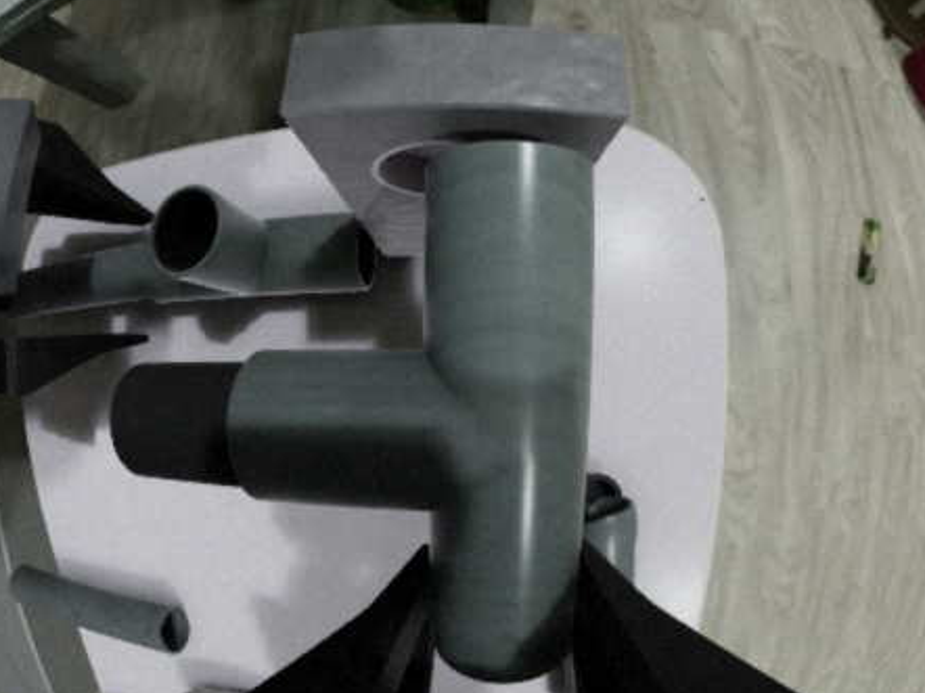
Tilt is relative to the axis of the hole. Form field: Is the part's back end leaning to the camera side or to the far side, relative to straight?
The back end leans 7° to the far side.
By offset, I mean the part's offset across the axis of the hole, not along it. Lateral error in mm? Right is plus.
12 mm
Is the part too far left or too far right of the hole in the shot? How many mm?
Right, 12 mm
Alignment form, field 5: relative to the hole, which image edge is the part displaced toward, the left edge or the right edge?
Right edge
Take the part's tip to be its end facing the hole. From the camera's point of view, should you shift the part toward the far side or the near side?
The far side
